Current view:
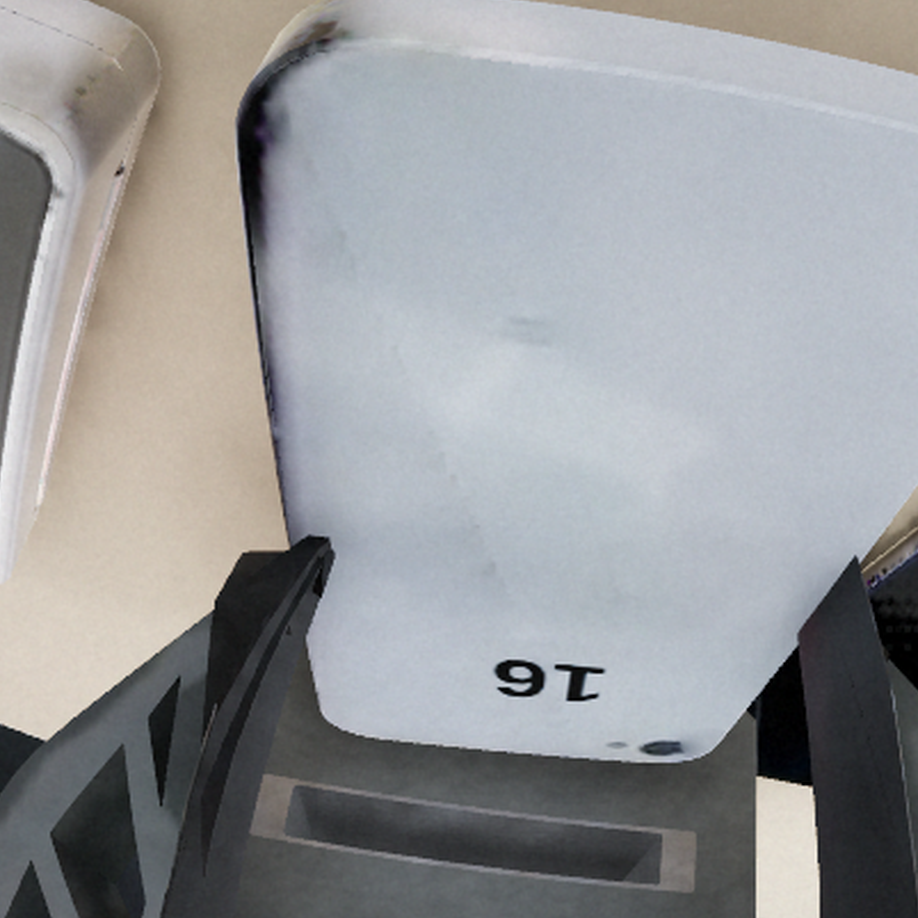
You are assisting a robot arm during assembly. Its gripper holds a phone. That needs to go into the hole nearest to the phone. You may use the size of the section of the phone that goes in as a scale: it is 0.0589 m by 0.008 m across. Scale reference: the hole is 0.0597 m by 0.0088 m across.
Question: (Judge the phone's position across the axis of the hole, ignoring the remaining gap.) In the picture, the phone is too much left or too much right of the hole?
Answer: Too much right

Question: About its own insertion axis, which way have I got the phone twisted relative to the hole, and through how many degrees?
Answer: Counterclockwise, through 3 degrees.

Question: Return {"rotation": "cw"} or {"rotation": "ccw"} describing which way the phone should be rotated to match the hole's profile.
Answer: {"rotation": "cw"}

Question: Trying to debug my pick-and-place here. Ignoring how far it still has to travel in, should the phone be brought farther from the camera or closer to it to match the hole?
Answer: Closer
